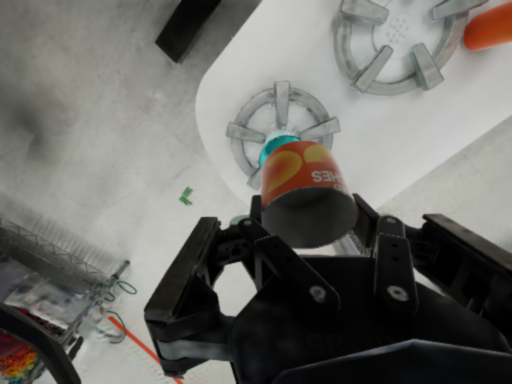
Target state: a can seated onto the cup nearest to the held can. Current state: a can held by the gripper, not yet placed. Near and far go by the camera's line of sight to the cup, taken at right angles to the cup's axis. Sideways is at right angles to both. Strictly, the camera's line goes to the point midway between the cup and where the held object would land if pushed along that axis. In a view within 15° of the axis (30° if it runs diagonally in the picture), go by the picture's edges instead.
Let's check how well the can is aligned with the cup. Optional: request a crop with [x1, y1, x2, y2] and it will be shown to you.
[220, 110, 350, 240]
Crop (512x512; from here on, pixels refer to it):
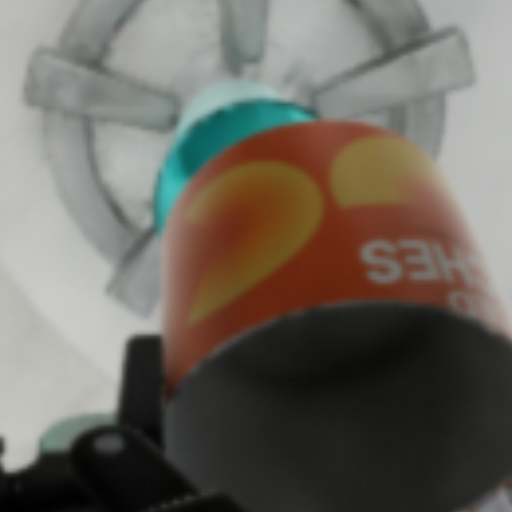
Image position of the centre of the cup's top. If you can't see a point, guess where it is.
(257, 206)
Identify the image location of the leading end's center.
(308, 249)
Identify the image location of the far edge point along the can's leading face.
(348, 347)
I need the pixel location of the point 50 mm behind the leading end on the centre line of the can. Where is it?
(342, 420)
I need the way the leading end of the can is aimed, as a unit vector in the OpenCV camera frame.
[0.02, -0.67, 0.74]
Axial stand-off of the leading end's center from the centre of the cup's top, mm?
Can't tell exactly at this size: probably 0 to 21 mm. A closer look would help.
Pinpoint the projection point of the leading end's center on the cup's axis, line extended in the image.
(262, 222)
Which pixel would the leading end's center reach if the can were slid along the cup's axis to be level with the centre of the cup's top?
(300, 231)
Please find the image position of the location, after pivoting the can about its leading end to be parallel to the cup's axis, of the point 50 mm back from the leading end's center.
(351, 347)
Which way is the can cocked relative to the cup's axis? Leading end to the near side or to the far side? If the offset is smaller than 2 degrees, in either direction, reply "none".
Near side
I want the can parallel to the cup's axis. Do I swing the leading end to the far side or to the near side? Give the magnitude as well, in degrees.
Far side, 17 degrees
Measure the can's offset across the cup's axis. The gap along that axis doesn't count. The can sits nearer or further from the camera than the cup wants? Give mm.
Further, 10 mm.
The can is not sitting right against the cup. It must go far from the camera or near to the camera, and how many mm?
Near to the camera, by 10 mm.
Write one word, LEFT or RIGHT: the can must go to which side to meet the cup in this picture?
LEFT
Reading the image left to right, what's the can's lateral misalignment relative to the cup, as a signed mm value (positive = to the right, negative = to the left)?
+7 mm
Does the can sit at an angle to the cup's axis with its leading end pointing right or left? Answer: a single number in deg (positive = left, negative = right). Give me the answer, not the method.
-7
